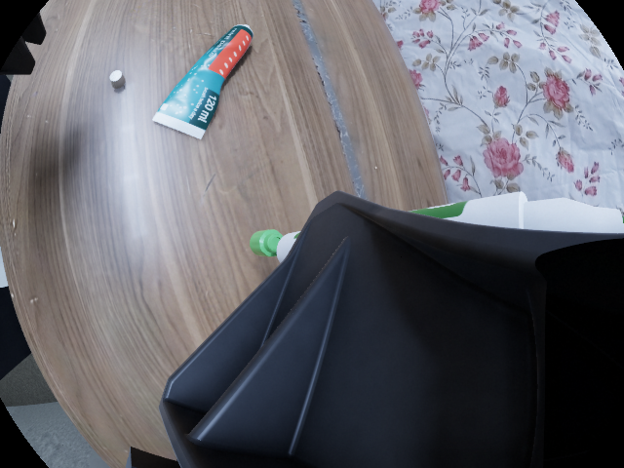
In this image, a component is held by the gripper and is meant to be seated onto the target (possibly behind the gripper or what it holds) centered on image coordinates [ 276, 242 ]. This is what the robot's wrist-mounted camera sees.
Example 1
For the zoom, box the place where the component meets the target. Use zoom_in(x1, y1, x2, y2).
zoom_in(240, 220, 340, 320)
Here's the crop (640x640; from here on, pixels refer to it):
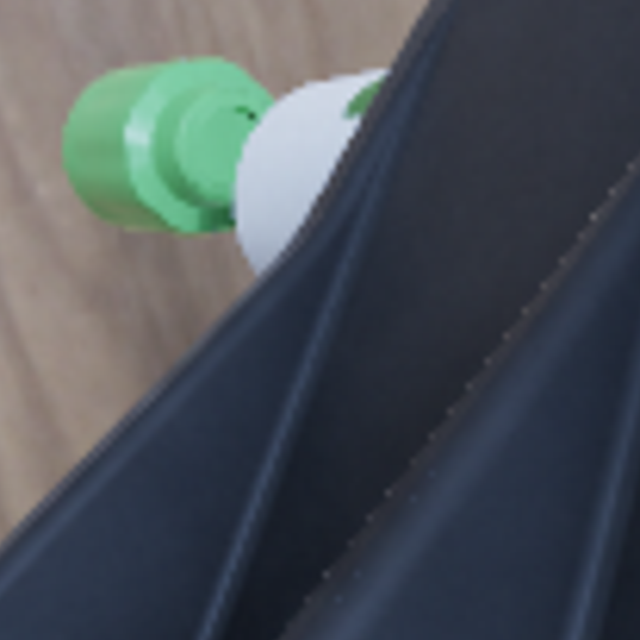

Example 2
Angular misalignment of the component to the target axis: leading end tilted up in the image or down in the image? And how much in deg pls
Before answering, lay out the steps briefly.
Leading end at (340, 200)
10 mm back along its center line: (408, 199)
If it were straight, that would be at (406, 203)
The difference has a component of 4.4 px up in the image
At about 15.21 px/mm, that's 4.4 / 15.21 = 0.3 mm
Its tail end leans asin(0.3 / 10) = 2° that way, so its leading end points down in the image
Answer: Down, 2 degrees

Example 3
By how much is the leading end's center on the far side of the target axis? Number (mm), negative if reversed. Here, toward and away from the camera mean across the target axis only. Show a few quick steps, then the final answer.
Leading end at (340, 200), target at (232, 145)
Gap along the axis ≈ 30.6 mm
Pushed straight on, it lands at (193, 194)
Its miss has a component of 38.9 px towards the camera
Scale that way ≈ 10.29 px/mm
Offset = 38.9 / 10.29 = 3.8 mm
Answer: -3.8

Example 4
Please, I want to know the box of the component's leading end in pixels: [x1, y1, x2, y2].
[230, 80, 443, 321]

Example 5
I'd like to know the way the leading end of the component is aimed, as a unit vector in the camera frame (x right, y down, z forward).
[-0.51, 0.07, 0.85]

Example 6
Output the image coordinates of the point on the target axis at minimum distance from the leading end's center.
(387, 140)

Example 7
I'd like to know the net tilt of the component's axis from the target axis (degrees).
2 degrees
